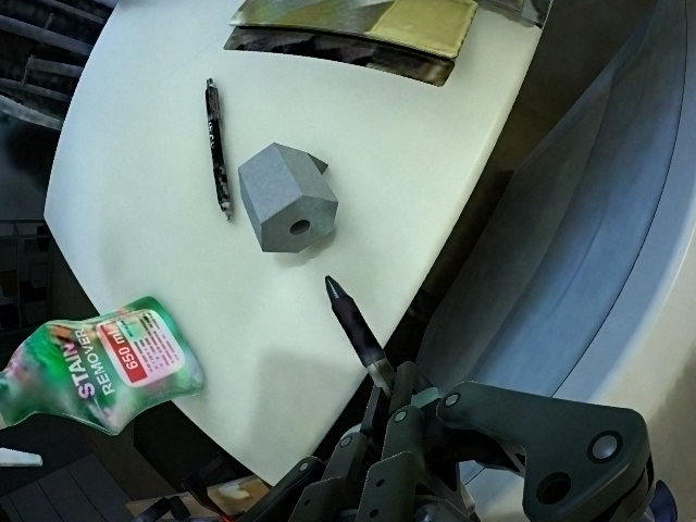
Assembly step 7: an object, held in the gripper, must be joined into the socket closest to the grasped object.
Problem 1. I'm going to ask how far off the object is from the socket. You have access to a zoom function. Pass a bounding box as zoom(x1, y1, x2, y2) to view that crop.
zoom(230, 190, 390, 350)
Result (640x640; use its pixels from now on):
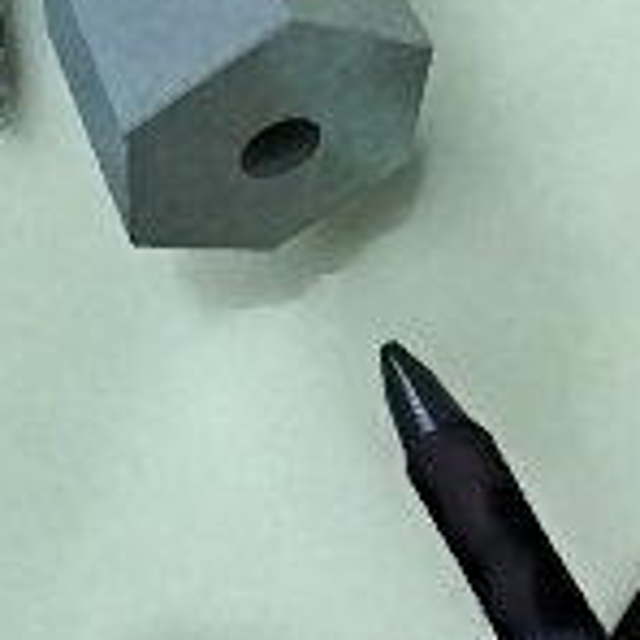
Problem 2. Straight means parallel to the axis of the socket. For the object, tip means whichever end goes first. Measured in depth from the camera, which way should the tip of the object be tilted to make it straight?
Toward the camera
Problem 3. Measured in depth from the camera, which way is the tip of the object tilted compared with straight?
Away from the camera
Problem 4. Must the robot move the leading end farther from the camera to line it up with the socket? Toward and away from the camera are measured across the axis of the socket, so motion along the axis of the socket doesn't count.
no
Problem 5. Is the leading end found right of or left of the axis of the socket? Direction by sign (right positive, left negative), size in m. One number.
0.000
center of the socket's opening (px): (280, 149)
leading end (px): (388, 346)
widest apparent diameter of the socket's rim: 88 px
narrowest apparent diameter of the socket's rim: 49 px
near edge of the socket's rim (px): (268, 126)
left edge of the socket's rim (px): (241, 169)
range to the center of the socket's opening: 16.4 cm
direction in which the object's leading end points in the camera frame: [-0.46, -0.76, 0.45]
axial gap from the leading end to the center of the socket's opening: 0.032 m
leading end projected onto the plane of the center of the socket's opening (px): (287, 155)
